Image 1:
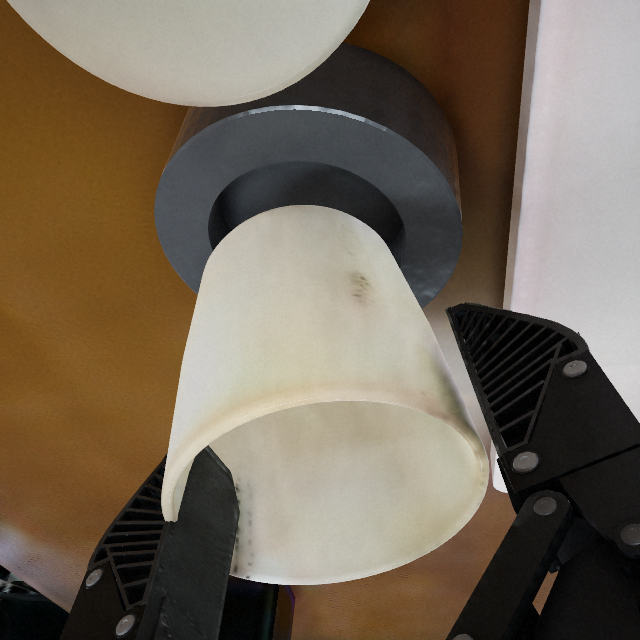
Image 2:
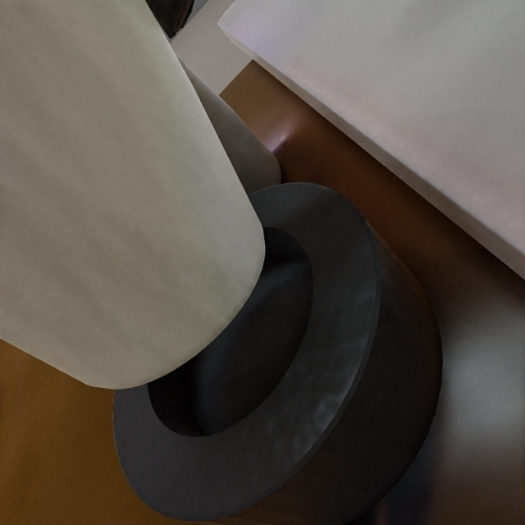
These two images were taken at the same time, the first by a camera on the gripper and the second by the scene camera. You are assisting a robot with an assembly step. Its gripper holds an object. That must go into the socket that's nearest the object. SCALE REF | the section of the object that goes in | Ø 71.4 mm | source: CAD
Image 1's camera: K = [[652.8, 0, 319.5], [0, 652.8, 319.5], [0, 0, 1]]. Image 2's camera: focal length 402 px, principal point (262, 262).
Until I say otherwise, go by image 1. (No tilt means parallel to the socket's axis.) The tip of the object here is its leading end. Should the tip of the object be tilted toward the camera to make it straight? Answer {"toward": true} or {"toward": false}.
{"toward": true}
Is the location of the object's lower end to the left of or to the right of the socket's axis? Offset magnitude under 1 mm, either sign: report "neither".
neither
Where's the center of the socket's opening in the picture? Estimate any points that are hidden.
(306, 243)
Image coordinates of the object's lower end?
(299, 282)
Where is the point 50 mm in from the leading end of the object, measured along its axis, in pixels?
(313, 385)
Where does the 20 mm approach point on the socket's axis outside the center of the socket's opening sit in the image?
(300, 282)
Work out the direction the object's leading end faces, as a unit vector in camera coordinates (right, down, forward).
[-0.10, -0.65, 0.75]
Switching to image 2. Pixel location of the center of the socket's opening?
(220, 319)
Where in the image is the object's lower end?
(174, 294)
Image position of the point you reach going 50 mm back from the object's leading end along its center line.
(46, 158)
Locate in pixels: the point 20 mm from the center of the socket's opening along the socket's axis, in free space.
(174, 292)
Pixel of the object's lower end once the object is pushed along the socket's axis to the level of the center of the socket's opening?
(219, 320)
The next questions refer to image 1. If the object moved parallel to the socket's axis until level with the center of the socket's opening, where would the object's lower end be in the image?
(305, 244)
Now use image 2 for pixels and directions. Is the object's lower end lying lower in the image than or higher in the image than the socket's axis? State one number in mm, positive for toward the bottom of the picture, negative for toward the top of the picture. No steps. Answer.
0.5
